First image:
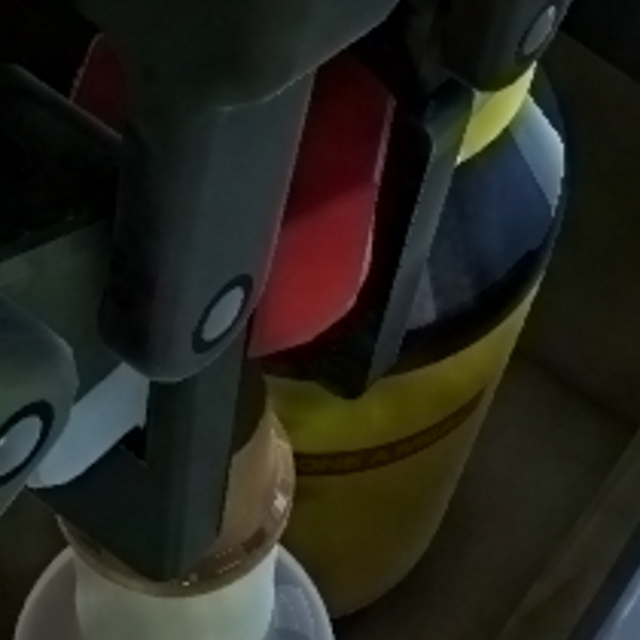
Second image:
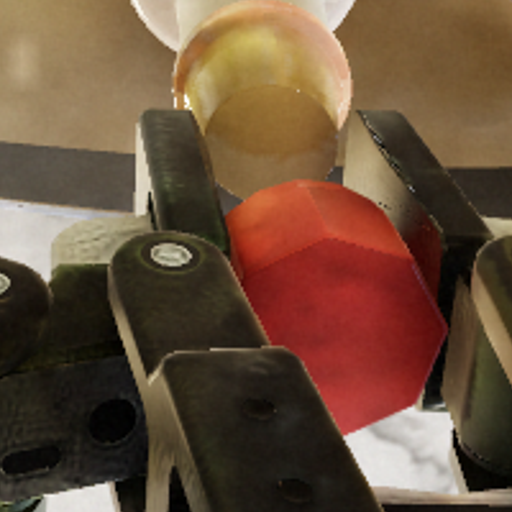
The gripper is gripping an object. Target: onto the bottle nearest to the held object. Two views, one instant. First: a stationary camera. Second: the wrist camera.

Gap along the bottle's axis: 25.5 mm
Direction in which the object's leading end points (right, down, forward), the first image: [-0.13, 0.53, 0.84]
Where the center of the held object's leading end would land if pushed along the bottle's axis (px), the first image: x=216, y=394
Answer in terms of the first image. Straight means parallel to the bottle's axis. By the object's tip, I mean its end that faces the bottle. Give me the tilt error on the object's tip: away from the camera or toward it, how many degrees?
Toward the camera, 8°
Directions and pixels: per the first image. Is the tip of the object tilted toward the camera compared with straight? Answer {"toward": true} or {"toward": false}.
{"toward": true}
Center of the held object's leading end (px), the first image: x=223, y=244
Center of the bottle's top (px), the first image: x=173, y=389
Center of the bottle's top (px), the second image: x=270, y=146
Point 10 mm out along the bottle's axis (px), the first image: x=172, y=336
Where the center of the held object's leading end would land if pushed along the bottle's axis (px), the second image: x=285, y=170
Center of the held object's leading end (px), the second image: x=303, y=273
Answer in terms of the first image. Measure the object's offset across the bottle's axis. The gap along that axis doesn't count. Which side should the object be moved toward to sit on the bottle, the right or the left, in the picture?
left
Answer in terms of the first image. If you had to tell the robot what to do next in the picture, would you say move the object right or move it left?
I'd say move it left.
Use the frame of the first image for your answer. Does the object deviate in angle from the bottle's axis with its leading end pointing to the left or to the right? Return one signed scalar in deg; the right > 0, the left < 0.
-1
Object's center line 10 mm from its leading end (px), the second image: x=323, y=317
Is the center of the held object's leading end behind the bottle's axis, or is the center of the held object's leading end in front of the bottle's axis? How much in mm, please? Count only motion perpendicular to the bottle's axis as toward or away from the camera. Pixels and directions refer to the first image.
In front, 0.4 mm
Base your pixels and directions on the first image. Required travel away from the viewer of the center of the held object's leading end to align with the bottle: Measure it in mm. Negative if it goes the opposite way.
+0.4
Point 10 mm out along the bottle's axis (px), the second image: x=275, y=181
